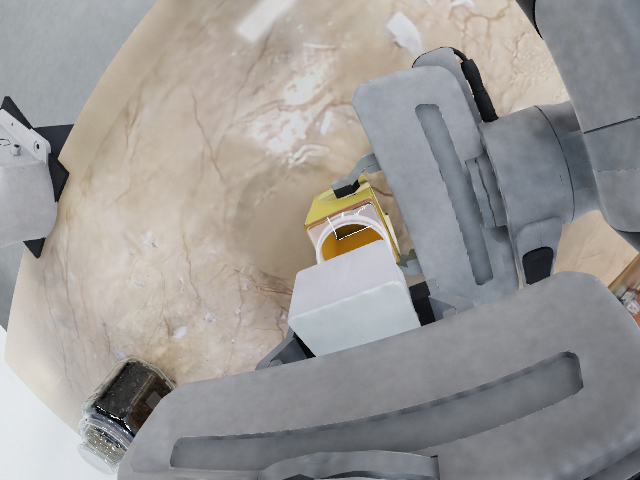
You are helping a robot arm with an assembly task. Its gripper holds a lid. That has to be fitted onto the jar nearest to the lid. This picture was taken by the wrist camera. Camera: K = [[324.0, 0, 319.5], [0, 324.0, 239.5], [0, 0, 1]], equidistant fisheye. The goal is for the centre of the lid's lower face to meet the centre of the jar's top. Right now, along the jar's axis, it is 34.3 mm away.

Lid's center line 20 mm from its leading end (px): [360, 315]
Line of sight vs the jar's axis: 22°
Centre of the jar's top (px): [354, 257]
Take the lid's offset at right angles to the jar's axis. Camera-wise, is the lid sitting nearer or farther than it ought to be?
farther
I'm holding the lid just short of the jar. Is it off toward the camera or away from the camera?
It's off away from the camera.
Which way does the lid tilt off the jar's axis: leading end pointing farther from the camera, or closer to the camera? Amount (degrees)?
15° closer
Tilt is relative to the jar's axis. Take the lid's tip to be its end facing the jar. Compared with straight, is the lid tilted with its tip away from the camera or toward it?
It's tilted with its tip toward the camera.
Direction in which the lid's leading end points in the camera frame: [0.00, -0.56, 0.83]
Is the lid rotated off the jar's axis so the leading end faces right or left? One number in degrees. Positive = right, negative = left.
-2
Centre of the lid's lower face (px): [356, 289]
